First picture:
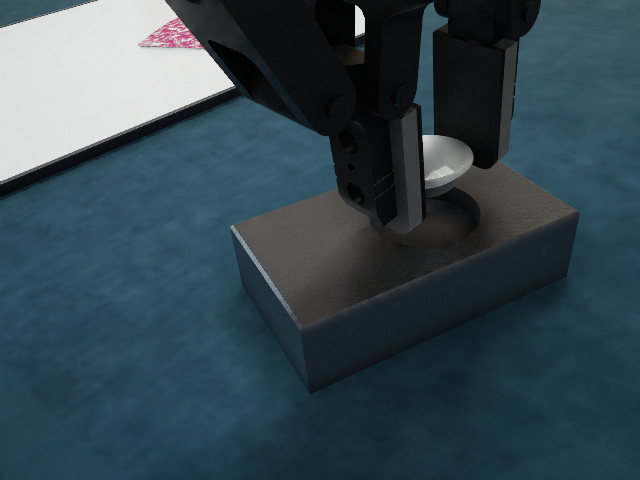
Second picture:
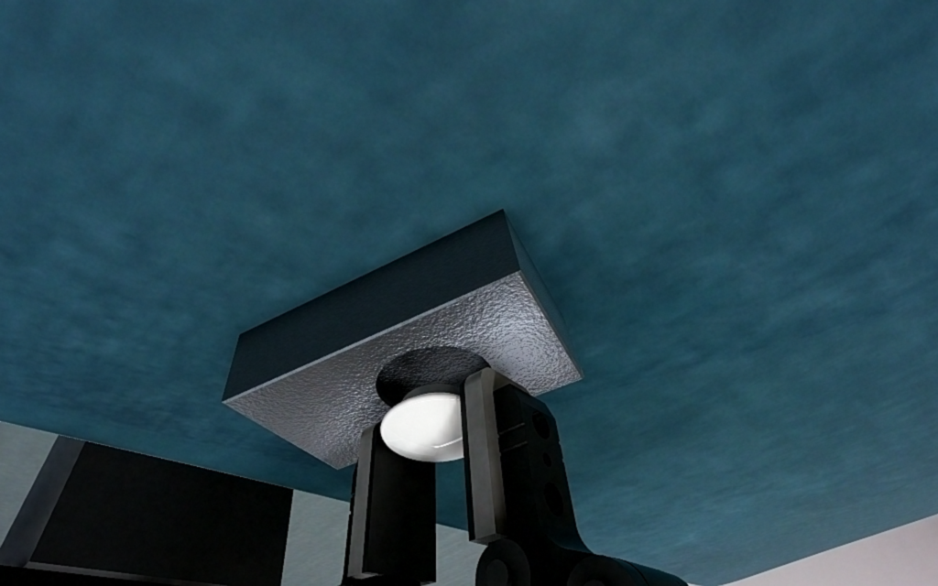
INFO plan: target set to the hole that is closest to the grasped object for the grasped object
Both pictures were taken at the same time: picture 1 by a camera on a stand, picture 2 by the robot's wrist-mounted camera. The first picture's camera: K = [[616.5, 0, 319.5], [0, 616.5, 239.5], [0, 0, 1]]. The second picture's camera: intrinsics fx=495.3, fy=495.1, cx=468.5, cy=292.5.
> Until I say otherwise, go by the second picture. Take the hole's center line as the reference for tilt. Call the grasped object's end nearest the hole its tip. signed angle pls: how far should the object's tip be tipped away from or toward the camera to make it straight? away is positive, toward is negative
-3.5°
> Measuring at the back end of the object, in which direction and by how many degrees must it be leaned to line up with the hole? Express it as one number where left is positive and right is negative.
-3.4°
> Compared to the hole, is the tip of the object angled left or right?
Right.
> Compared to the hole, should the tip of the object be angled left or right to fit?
Left.
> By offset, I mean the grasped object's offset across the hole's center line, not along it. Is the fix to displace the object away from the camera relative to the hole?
Yes
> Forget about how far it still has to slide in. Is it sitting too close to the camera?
Yes
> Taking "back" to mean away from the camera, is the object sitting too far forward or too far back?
too far forward
